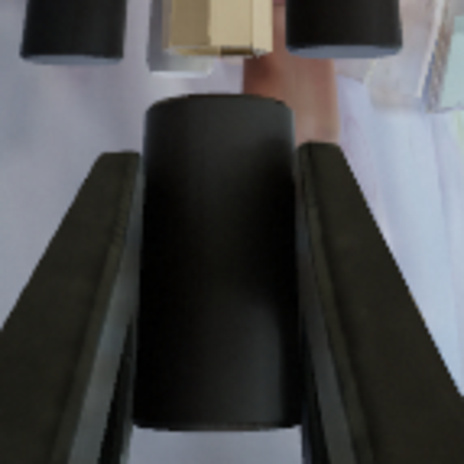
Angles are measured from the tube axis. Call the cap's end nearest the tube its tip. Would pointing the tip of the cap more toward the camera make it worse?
No

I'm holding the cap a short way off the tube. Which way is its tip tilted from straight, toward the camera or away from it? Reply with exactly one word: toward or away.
away

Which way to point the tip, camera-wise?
Toward the camera.
